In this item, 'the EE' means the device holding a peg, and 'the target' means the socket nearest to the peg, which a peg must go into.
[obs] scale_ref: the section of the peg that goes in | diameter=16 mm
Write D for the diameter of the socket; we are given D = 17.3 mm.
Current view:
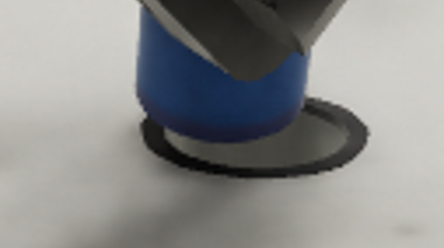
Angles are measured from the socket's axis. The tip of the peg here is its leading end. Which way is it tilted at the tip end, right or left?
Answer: left

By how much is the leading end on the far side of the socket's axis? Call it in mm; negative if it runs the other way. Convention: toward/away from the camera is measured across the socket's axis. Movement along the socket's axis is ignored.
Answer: -1.3

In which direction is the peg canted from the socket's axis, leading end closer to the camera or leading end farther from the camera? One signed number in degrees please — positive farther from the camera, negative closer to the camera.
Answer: 15

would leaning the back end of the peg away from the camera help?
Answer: yes
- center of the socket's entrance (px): (257, 130)
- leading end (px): (220, 93)
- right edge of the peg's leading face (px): (304, 99)
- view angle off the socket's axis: 67°
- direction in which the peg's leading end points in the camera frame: [-0.13, 0.88, 0.46]
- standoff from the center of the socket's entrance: 4.2 mm
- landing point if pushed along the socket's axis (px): (218, 135)
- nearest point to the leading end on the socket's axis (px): (258, 89)
